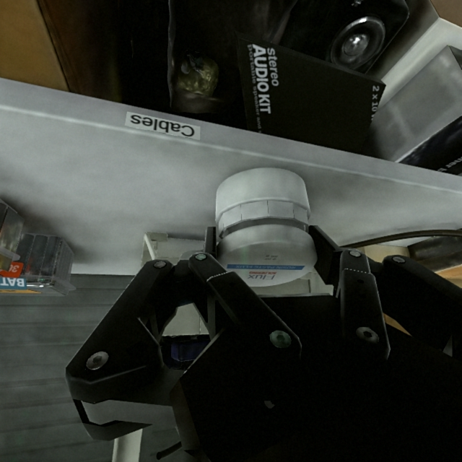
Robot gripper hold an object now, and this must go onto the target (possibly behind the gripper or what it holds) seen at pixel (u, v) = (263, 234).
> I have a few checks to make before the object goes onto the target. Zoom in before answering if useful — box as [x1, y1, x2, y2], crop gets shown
[170, 160, 320, 310]
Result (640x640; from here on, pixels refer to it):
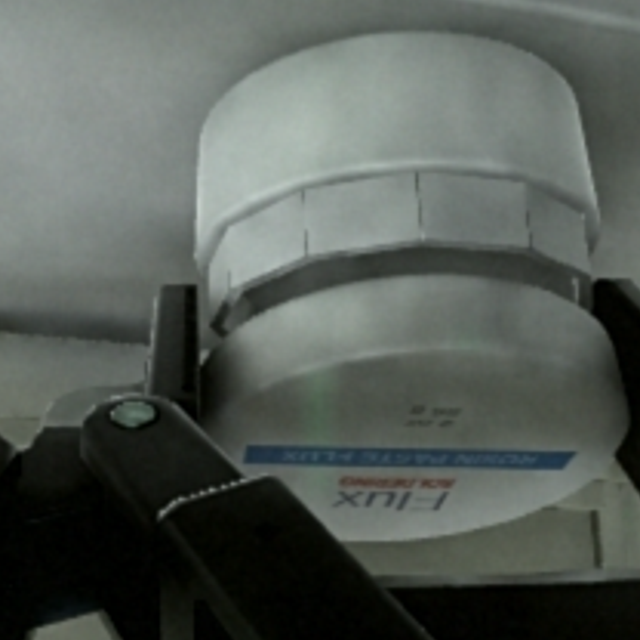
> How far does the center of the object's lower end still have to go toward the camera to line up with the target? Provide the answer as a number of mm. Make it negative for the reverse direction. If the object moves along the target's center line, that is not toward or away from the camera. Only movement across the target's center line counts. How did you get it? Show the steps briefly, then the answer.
Leading end at (398, 389), target at (400, 319)
Gap along the axis ≈ 8.9 mm
Pushed straight on, it lands at (394, 334)
Its miss has a component of 13.8 px away from the camera
Scale that way ≈ 2.18 px/mm
Offset = 13.8 / 2.18 = 6.3 mm
Answer: 6.3
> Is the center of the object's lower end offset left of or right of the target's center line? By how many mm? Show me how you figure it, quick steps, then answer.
Leading end at (398, 389), target at (400, 319)
Gap along the axis ≈ 8.9 mm
Pushed straight on, it lands at (394, 334)
Its miss has a component of 7.3 px left
Scale that way ≈ 6.56 px/mm
Offset = 7.3 / 6.56 = 1.1 mm
Answer: Left, 1.1 mm
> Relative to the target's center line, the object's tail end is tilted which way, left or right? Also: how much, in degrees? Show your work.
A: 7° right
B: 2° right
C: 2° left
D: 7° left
Leading end at (398, 389)
10 mm back along its center line: (406, 448)
If it were straight, that would be at (403, 453)
The difference has a component of 3.0 px right
At about 6.76 px/mm, that's 3.0 / 6.76 = 0.4 mm
Its tail end leans asin(0.4 / 10) = 2° that way, so its leading end points left
Answer: B
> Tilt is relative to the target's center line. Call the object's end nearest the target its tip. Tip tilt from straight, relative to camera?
12° away from the camera.
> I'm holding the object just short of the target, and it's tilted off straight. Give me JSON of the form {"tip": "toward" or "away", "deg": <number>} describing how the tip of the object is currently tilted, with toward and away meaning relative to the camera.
{"tip": "away", "deg": 12}
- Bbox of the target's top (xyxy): [213, 241, 593, 375]
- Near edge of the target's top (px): (394, 241)
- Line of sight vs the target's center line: 70°
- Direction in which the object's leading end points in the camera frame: [-0.04, -0.83, 0.55]
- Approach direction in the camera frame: [-0.03, -0.93, 0.36]
